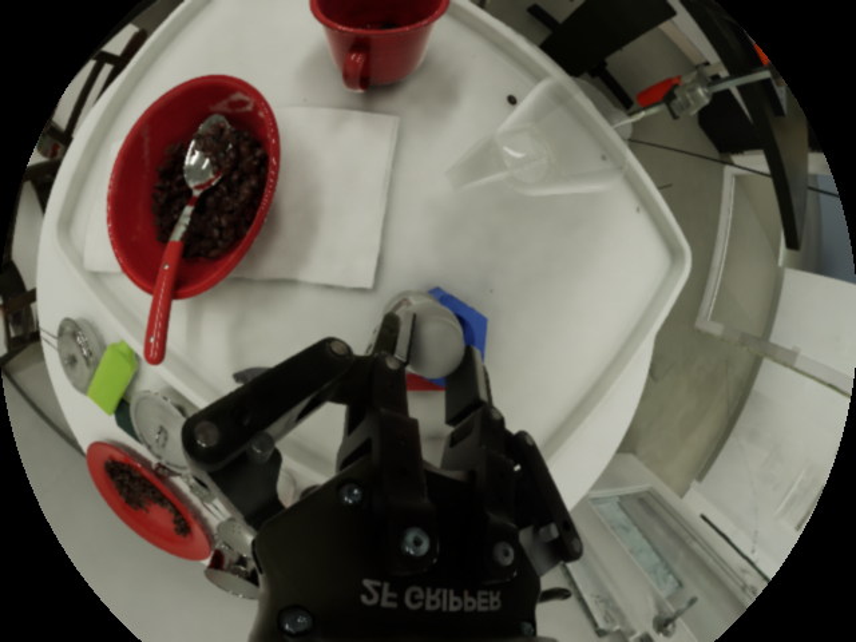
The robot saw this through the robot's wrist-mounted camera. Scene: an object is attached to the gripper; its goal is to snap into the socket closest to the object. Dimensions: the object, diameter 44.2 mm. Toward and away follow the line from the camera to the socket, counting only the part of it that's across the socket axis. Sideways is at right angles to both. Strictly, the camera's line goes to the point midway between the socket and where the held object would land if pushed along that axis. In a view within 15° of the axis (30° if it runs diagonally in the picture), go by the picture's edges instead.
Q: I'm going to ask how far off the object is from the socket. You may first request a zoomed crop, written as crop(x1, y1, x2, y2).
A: crop(310, 160, 560, 410)
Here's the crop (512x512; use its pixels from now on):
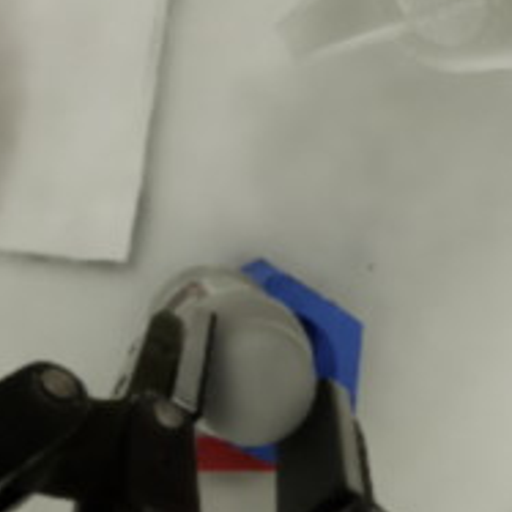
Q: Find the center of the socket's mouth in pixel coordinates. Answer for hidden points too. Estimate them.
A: [276, 373]
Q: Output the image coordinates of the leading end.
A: [210, 330]
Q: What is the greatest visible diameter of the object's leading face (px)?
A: 133
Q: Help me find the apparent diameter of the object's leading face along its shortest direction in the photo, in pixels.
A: 128
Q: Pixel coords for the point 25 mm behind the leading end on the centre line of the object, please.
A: [223, 346]
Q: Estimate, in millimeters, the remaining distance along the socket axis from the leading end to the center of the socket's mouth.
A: Hard to tell at this size: roughly 0 to 21 mm. A closer look would help.
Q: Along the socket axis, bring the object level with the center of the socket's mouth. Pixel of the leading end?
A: [209, 327]
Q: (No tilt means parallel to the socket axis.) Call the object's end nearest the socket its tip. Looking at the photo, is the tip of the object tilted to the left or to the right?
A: To the left.
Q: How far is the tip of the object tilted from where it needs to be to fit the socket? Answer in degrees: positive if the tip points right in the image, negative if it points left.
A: -4°
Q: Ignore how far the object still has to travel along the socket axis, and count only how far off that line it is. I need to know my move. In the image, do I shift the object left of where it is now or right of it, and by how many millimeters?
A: Right of it, 12.3 mm
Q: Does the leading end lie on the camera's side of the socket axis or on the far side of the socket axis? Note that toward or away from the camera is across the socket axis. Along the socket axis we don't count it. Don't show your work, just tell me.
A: camera's side
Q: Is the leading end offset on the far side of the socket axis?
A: no
